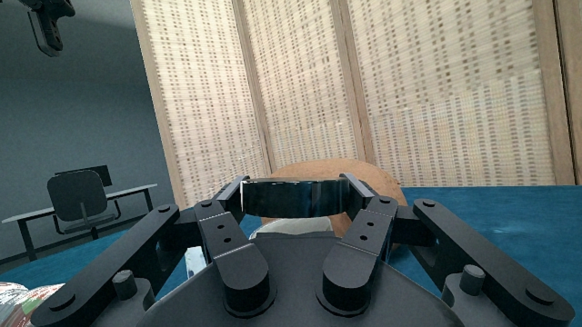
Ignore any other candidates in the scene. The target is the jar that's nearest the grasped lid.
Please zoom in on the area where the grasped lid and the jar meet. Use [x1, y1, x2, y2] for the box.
[190, 127, 390, 327]
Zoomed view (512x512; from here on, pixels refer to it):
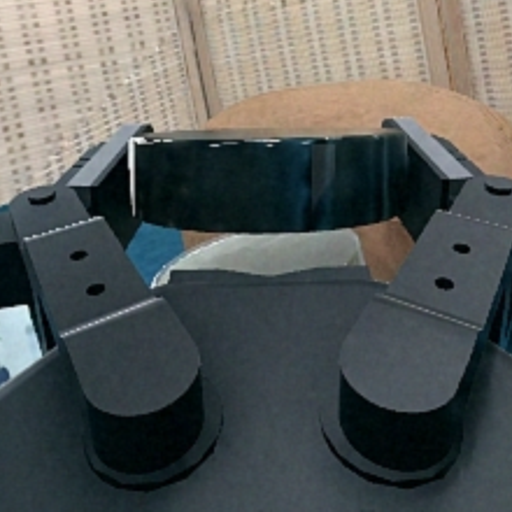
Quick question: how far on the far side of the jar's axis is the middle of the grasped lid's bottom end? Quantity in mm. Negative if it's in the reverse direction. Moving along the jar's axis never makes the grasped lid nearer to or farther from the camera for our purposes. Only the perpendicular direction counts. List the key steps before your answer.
Lower end at (269, 204), jar at (255, 256)
Gap along the axis ≈ 18.5 mm
Pushed straight on, it lands at (284, 278)
Its miss has a component of 27.5 px closer to the camera
Scale that way ≈ 1.47 px/mm
Offset = 27.5 / 1.47 = 18.7 mm
=> -18.7
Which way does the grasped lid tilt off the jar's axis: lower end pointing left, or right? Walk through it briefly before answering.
Lower end at (269, 204)
10 mm back along its center line: (268, 162)
If it were straight, that would be at (260, 164)
The difference has a component of 8.1 px right
At about 4.19 px/mm, that's 8.1 / 4.19 = 1.9 mm
Its upper end leans asin(1.9 / 10) = 11° that way, so its lower end points left
=> Left
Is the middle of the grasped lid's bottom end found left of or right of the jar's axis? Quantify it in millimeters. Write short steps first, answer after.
Lower end at (269, 204), jar at (255, 256)
Gap along the axis ≈ 18.5 mm
Pushed straight on, it lands at (284, 278)
Its miss has a component of 24.5 px right
Scale that way ≈ 3.89 px/mm
Offset = 24.5 / 3.89 = 6.3 mm
=> 6.3 mm right
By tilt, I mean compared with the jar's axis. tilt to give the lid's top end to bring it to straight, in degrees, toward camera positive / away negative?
+5°
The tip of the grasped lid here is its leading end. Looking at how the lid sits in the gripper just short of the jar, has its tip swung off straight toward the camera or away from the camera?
Its tip has swung 5° toward the camera.
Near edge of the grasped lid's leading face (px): (283, 234)
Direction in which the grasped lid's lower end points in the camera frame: [0.02, 1.00, -0.03]
